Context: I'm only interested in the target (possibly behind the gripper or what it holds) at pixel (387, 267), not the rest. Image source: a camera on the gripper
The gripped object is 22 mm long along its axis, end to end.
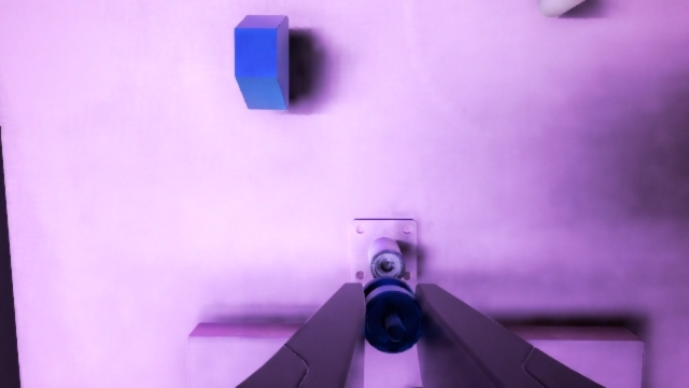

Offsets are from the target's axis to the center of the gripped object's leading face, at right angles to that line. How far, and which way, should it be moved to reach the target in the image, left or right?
2 mm right
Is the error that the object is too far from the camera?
Yes
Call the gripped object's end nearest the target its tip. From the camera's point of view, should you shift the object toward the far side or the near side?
The near side
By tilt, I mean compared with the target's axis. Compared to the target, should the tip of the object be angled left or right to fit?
Right.
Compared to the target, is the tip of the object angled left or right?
Left.
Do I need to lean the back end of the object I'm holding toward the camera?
No.
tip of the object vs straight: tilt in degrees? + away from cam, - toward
+6°
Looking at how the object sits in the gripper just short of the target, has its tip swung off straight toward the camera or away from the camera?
Its tip has swung 6° away from the camera.
